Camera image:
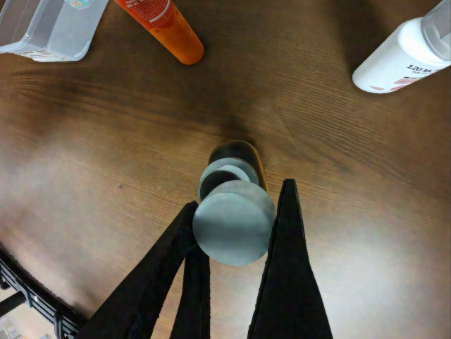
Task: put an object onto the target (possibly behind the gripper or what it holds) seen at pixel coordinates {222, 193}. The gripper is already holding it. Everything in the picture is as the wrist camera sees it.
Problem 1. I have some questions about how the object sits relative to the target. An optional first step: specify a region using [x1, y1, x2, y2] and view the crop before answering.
[170, 130, 340, 300]
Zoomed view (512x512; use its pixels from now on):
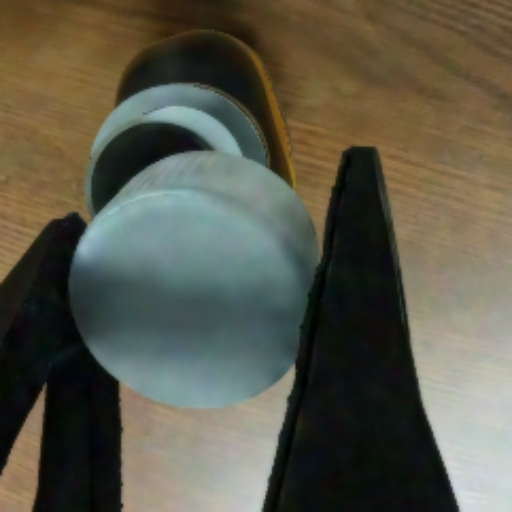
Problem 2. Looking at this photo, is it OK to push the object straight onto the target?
No. Tilt the object's rear end 3 degrees right and 7 degrees up in the image, pivoting on its leading end. Shift the object 8.0 mm left and 7.8 mm up in the image. Then push it straight on.
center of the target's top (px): (158, 192)
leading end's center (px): (210, 256)
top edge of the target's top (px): (158, 114)
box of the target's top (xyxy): [83, 115, 235, 266]
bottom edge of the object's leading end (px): (210, 350)
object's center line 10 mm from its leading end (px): (195, 286)
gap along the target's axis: 4.3 mm
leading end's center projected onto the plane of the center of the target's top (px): (213, 248)
